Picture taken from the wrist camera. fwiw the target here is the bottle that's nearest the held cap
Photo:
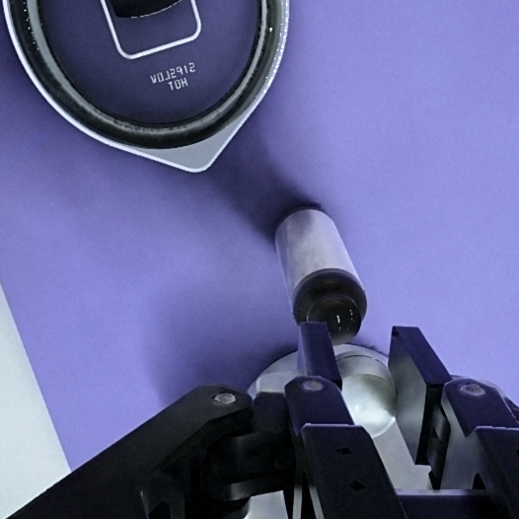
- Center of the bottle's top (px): (335, 324)
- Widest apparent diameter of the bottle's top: 53 px
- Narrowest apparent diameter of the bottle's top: 44 px
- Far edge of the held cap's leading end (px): (363, 414)
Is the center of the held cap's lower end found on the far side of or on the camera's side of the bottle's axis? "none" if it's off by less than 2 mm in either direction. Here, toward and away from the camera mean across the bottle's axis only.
Far side
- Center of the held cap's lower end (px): (353, 384)
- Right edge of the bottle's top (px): (360, 315)
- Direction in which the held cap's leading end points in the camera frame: [-0.01, -0.43, 0.90]
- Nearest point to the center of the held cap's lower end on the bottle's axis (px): (348, 363)
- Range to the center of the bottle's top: 18.9 cm
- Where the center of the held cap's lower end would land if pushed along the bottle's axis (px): (340, 344)
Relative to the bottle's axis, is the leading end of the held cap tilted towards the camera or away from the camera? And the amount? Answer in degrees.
Away, 10°
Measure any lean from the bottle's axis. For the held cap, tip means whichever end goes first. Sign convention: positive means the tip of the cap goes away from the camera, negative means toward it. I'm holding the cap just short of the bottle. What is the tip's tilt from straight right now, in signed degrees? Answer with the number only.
10
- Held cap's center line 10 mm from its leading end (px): (358, 401)
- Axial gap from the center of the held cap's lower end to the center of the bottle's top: 20.5 mm
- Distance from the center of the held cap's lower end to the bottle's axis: 7.8 mm
